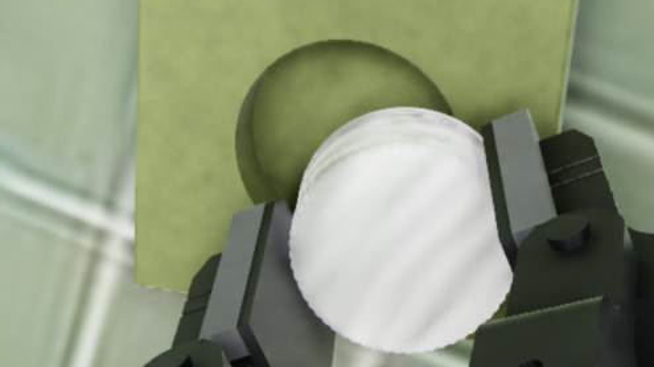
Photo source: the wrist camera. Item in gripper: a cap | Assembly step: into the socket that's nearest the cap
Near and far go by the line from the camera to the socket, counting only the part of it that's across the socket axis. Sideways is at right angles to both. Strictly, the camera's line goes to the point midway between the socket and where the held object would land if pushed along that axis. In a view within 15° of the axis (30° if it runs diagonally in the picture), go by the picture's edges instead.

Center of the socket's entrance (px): (346, 153)
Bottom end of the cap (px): (406, 209)
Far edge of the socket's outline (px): (294, 243)
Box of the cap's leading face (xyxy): [299, 107, 514, 305]
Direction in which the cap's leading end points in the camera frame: [0.05, -0.37, 0.93]
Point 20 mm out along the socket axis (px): (315, 198)
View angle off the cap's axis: 22°
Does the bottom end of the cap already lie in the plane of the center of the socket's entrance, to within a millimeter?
No
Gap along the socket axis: 8.6 mm
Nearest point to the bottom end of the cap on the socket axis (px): (334, 171)
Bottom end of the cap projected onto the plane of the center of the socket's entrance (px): (416, 189)
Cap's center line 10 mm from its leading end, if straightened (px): (393, 234)
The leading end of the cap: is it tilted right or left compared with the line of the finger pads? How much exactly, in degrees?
0°
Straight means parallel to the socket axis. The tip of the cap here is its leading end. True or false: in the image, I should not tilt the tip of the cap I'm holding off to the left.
True
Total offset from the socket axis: 11.8 mm
